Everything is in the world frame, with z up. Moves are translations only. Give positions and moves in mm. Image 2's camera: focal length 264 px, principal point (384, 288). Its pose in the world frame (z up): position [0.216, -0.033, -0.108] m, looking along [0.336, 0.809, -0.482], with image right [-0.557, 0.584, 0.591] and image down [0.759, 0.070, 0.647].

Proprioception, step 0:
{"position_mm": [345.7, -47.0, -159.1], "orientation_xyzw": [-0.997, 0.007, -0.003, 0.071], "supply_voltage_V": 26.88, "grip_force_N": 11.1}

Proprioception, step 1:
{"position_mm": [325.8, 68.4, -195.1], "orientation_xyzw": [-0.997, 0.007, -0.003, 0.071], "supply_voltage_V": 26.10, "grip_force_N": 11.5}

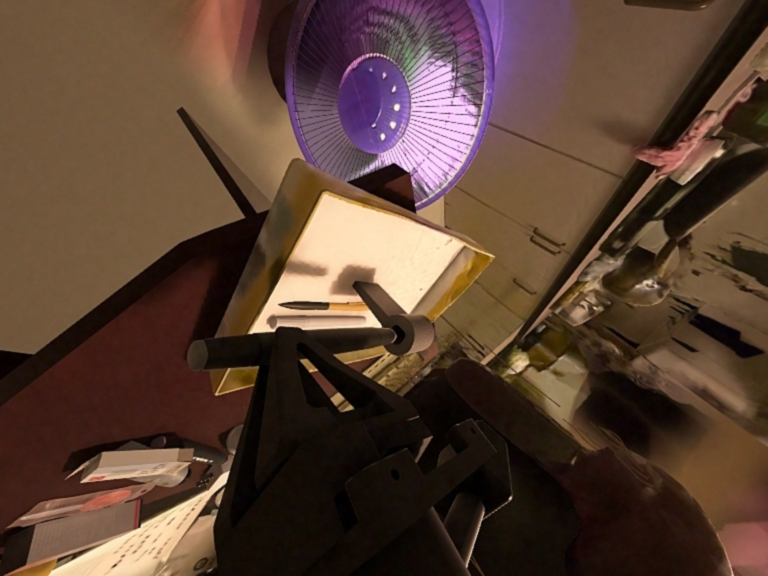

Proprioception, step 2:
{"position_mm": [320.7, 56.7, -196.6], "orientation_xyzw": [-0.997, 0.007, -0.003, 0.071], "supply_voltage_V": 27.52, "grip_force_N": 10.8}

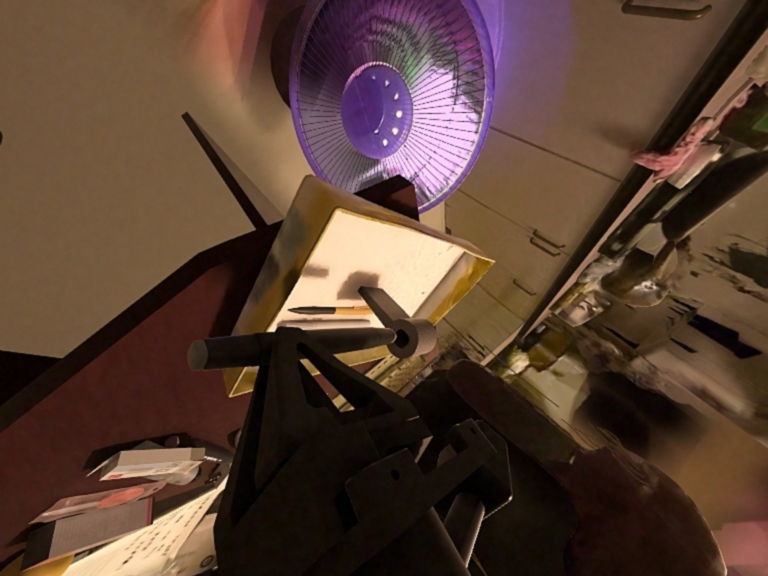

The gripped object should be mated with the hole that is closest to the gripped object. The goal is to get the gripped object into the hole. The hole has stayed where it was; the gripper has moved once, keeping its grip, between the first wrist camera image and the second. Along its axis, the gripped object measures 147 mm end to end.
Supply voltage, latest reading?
27.52 V
